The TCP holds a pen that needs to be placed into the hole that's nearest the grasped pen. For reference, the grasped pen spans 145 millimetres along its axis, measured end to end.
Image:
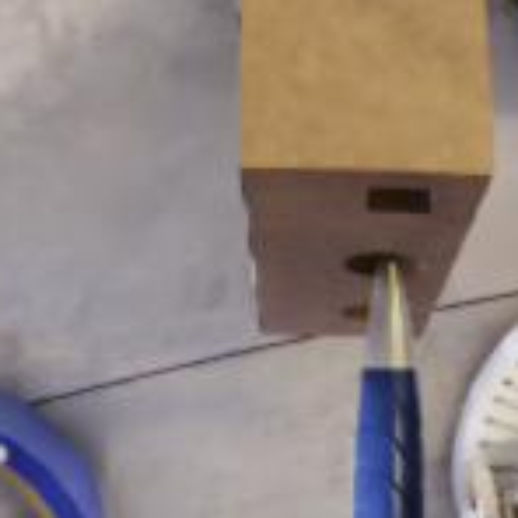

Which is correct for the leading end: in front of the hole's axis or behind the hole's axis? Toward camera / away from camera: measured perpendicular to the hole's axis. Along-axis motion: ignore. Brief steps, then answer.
Leading end at [388, 263], hole at [385, 265]
Gap along the axis ≈ 1.4 mm
Pushed straight in, it lands at [388, 254]
Its miss has a component of 10.9 px toward the viewer
Scale that way ≈ 2.06 px/mm
Offset = 10.9 / 2.06 = 5.3 mm
So: in front
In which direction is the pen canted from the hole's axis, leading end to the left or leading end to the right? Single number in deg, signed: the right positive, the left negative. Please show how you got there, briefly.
Leading end at [388, 263]
30 mm back along its center line: [388, 466]
If it were straight, that would be at [388, 465]
The difference has a component of 0.1 px to the right
At about 6.89 px/mm, that's 0.1 / 6.89 = 0.0 mm
Its back end leans asin(0.0 / 30) = 0° that way
So: 0
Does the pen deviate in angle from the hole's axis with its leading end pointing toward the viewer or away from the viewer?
toward
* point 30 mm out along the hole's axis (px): [385, 460]
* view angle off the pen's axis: 84°
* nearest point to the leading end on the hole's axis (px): [385, 274]
